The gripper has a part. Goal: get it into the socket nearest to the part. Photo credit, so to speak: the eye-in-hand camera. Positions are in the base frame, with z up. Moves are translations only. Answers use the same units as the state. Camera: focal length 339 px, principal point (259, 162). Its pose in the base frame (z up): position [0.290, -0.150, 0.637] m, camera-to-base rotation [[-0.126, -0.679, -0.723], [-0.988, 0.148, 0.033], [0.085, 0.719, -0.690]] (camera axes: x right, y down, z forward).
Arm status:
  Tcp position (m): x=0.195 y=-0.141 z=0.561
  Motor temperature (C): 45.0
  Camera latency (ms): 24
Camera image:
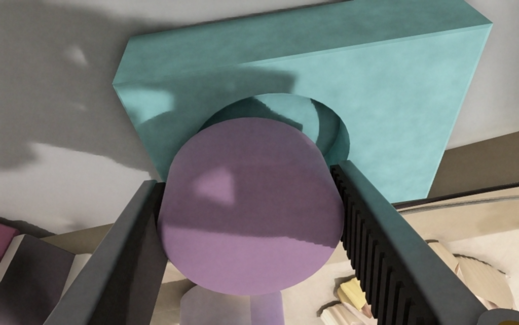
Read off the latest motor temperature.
45.0 C
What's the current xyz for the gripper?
x=0.195 y=-0.141 z=0.561
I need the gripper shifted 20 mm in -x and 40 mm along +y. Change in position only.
x=-0.020 y=0.040 z=0.000
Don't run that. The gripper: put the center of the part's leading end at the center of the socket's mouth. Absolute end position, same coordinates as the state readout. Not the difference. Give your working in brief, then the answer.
Now at x=0.195 y=-0.141 z=0.561
Move by x=0.004 y=-0.009 z=-0.007
x: 0.195 + 0.004 = 0.199
y: -0.141 - 0.009 = -0.150
z: 0.561 - 0.007 = 0.554
Answer: x=0.199 y=-0.150 z=0.554
